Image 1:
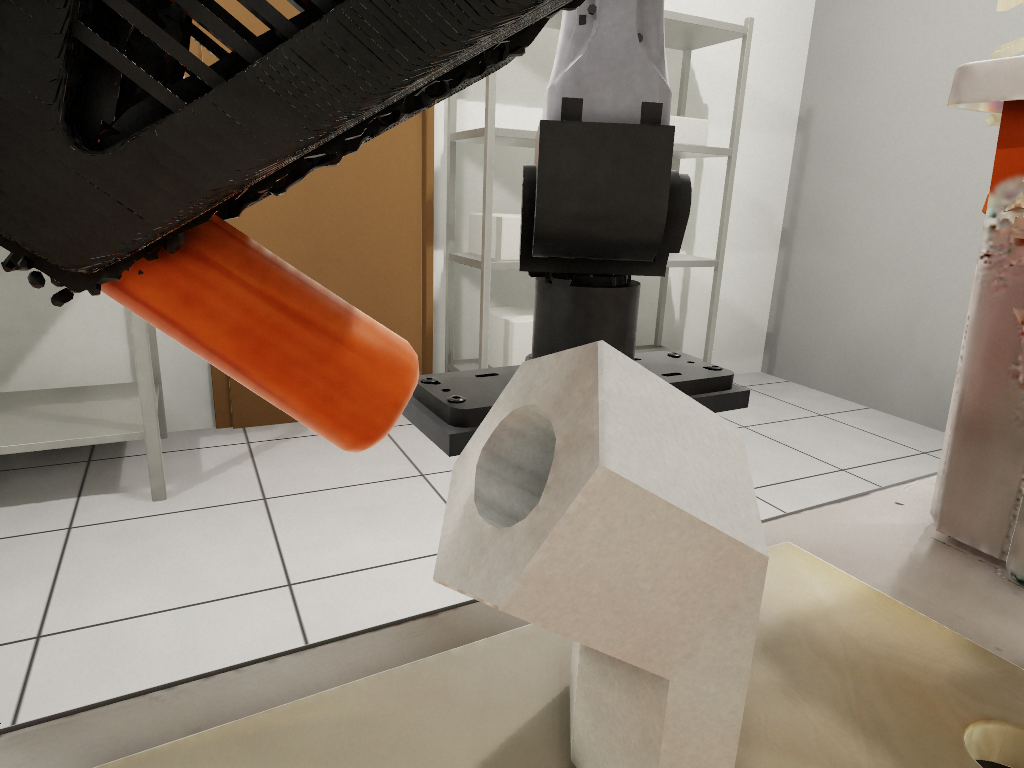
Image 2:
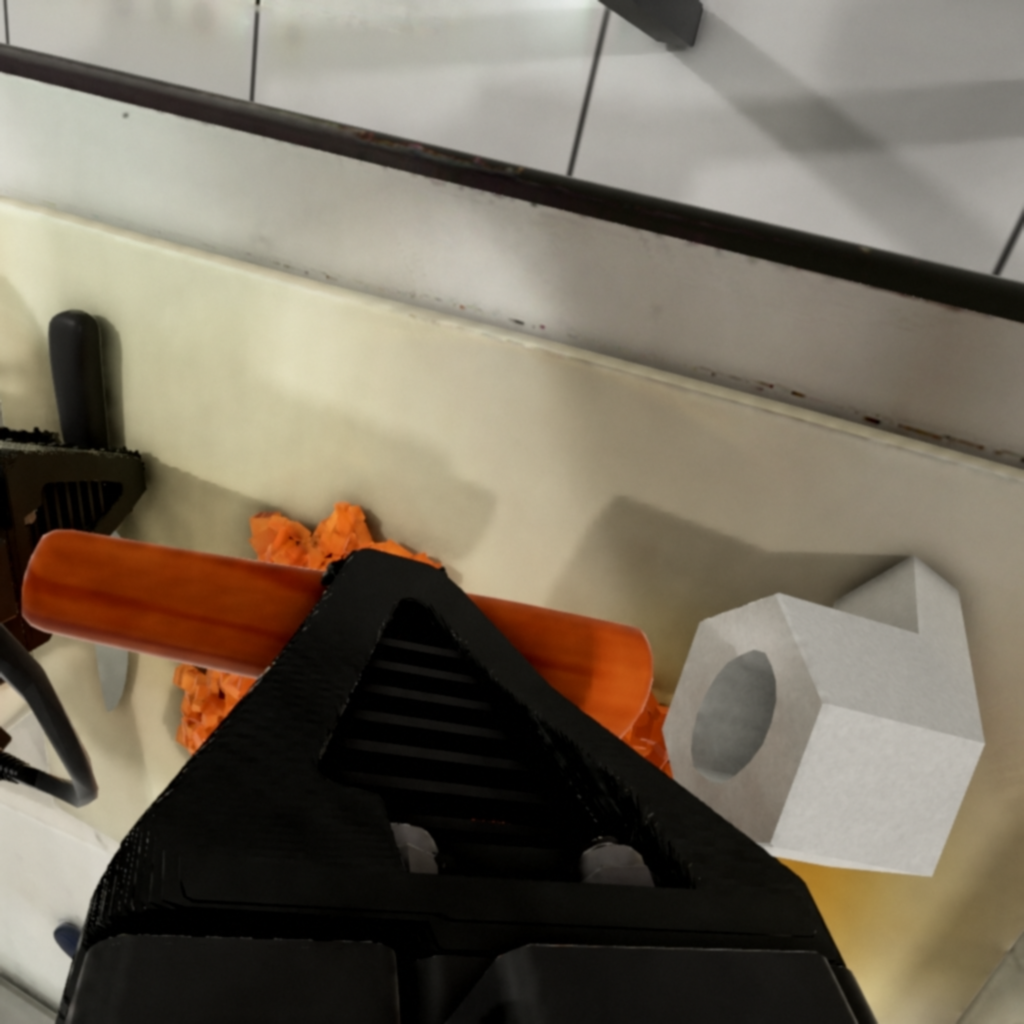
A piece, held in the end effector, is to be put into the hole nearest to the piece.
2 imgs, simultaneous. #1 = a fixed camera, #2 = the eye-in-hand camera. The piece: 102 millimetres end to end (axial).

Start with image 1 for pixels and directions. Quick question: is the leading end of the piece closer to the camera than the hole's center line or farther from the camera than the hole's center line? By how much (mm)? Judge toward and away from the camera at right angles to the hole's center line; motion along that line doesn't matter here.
0.3 mm closer
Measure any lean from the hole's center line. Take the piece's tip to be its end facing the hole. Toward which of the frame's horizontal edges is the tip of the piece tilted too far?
Toward the bottom edge
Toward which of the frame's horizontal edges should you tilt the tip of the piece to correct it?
Toward the top edge
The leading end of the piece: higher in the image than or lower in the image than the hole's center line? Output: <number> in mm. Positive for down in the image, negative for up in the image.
0.6
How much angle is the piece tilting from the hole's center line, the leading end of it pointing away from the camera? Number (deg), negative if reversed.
-1.4
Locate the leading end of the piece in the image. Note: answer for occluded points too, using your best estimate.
(394, 408)
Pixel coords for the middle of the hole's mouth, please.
(512, 464)
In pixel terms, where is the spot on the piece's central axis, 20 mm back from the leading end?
(285, 336)
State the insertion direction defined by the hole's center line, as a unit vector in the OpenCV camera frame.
[0.80, 0.46, 0.38]
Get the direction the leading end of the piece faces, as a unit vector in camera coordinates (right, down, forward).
[0.76, 0.55, 0.34]
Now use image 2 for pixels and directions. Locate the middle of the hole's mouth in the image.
(730, 718)
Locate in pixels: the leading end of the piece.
(624, 693)
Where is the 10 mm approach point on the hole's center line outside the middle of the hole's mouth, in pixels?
(687, 707)
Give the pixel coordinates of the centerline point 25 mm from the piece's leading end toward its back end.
(507, 669)
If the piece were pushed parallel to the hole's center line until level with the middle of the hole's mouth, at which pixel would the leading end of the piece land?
(728, 717)
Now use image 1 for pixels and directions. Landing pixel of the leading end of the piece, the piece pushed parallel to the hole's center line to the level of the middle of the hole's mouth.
(511, 467)
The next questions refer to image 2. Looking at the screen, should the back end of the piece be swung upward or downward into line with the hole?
upward
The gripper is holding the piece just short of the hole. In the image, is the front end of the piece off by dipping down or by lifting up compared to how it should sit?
up
